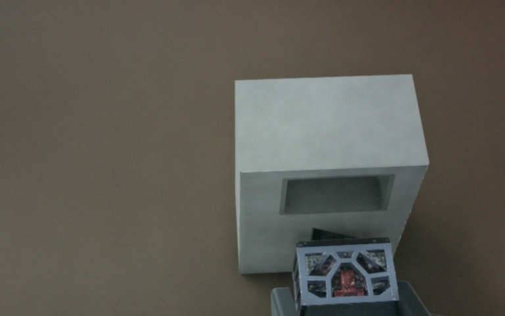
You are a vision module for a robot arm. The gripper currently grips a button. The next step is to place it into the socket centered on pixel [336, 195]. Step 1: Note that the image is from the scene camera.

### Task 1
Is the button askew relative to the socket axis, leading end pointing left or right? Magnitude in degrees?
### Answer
0.6 degrees left
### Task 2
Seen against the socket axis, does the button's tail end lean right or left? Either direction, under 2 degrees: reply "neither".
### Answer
neither
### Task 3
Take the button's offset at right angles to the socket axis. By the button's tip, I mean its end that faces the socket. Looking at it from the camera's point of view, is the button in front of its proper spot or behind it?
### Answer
behind
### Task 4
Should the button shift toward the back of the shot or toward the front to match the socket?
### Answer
Toward the front
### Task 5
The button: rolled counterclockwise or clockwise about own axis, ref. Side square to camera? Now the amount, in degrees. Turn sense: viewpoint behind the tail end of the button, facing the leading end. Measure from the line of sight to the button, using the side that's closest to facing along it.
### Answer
9.7 degrees clockwise
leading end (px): [340, 251]
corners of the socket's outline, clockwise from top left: [287, 179], [393, 175], [382, 209], [283, 213]
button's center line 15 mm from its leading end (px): [345, 288]
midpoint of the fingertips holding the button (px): [339, 307]
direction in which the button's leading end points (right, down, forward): [-0.06, -0.84, 0.53]
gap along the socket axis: 11.4 mm
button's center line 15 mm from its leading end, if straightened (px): [344, 288]
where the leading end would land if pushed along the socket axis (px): [336, 224]
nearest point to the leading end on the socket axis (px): [340, 223]
